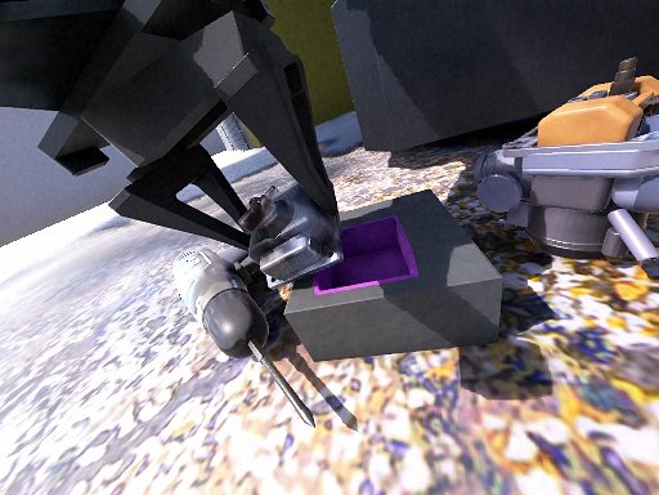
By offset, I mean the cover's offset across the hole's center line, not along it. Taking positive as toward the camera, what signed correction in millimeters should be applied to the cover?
+10.4 mm

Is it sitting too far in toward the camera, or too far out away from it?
Too far out away from it

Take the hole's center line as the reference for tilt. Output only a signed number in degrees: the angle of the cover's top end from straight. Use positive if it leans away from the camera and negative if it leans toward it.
-18

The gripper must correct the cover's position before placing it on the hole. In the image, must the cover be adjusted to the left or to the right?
To the right

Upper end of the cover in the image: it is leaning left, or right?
left
